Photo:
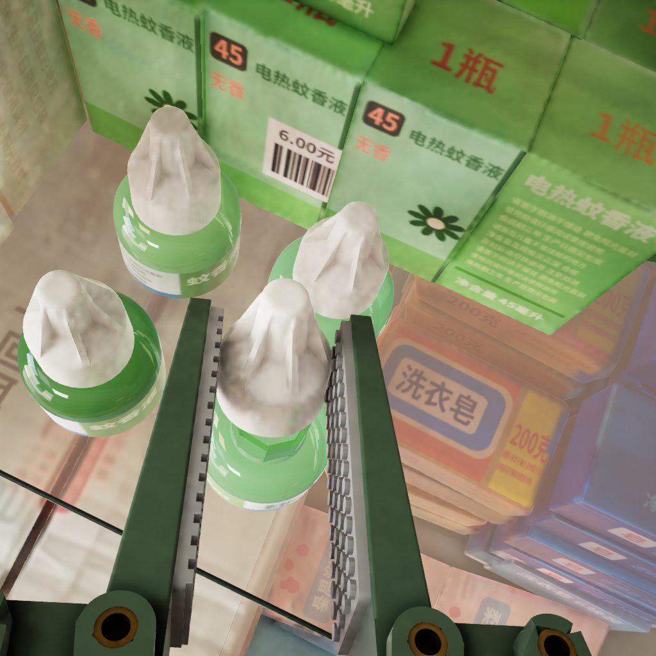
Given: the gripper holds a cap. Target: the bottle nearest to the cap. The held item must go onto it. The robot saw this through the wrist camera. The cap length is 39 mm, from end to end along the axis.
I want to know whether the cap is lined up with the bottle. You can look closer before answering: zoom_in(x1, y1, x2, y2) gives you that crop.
zoom_in(130, 280, 400, 550)
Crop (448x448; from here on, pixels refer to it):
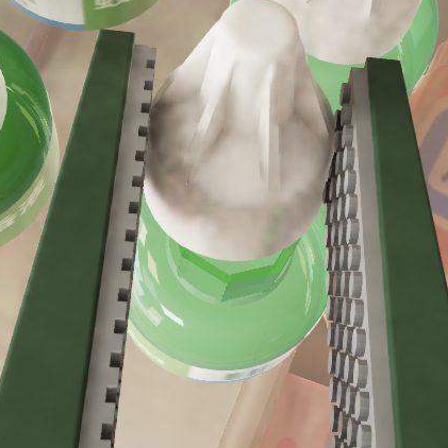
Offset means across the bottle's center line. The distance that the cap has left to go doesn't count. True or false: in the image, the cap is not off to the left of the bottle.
False
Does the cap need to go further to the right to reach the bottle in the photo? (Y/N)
Y
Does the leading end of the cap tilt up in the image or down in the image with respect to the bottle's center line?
Down
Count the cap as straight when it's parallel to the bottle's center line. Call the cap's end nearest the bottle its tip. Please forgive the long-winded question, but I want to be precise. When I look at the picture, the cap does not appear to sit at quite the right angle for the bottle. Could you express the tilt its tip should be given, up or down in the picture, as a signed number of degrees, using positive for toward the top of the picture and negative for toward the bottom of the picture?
+14°
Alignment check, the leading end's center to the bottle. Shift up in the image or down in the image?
Down
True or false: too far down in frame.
False
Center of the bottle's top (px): (238, 215)
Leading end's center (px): (234, 179)
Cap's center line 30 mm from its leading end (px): (252, 67)
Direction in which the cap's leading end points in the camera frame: [-0.14, 0.55, 0.82]
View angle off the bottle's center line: 14 degrees
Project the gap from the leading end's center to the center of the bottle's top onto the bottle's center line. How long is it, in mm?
Unclear from nearly end-on: roughly 5 to 25 mm. A side view would help.
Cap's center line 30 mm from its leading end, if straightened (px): (251, 116)
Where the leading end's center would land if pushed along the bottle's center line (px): (229, 196)
